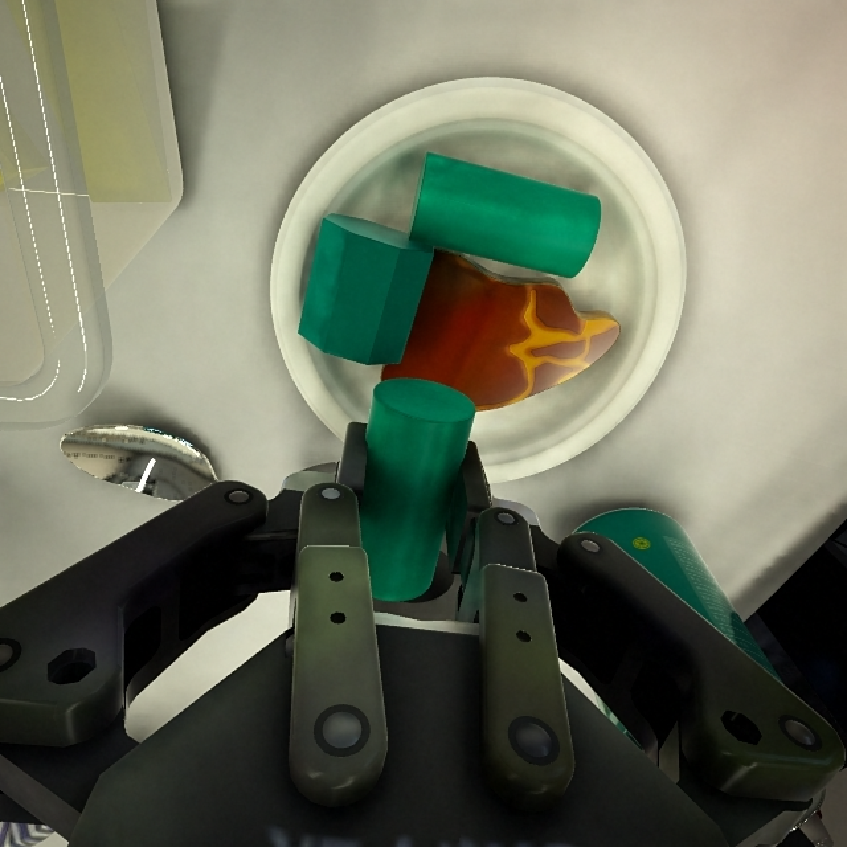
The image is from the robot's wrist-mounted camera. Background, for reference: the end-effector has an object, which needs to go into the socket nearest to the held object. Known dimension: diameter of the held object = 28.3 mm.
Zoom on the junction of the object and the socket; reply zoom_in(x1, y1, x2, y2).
zoom_in(140, 360, 620, 840)
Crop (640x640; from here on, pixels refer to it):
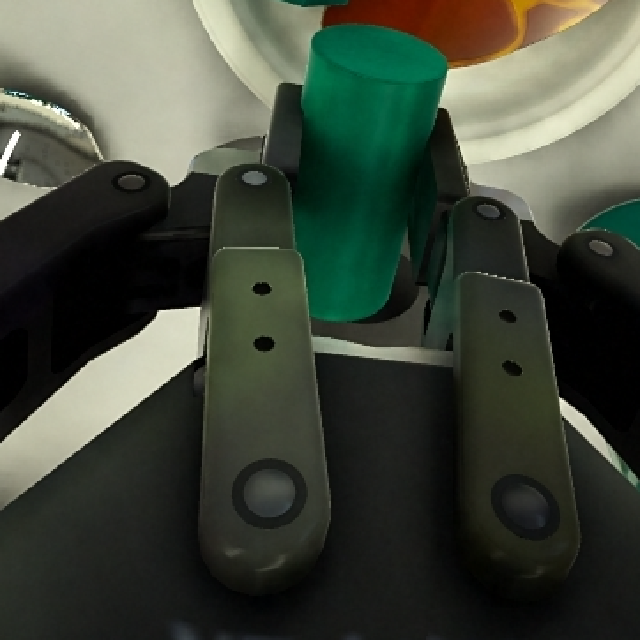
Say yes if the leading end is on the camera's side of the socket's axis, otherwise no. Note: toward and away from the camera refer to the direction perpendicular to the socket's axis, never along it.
Yes
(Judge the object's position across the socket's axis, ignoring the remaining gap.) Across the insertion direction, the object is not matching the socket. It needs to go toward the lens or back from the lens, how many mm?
Back from the lens, 18 mm.
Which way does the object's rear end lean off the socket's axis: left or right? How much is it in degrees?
Right, 6°
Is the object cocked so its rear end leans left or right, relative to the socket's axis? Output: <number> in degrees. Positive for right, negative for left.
6
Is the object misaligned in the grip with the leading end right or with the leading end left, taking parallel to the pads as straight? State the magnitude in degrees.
0°
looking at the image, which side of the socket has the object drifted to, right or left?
left
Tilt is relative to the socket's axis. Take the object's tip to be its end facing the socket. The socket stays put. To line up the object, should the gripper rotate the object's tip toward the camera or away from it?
Rotate the tip 3° away from the camera.
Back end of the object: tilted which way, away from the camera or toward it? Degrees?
Away from the camera, 3°
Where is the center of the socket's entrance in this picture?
(361, 279)
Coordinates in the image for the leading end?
(331, 279)
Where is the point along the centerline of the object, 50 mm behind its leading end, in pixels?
(371, 92)
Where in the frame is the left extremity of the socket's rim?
(301, 273)
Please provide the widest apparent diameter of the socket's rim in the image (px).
119 px
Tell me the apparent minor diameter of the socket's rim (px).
83 px
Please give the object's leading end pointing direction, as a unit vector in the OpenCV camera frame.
[-0.19, 0.89, 0.42]
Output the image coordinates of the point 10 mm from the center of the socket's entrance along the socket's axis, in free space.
(364, 250)
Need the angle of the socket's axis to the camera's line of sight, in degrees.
47°
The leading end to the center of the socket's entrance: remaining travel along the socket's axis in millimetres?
16 mm
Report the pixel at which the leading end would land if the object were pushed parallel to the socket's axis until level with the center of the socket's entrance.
(327, 328)
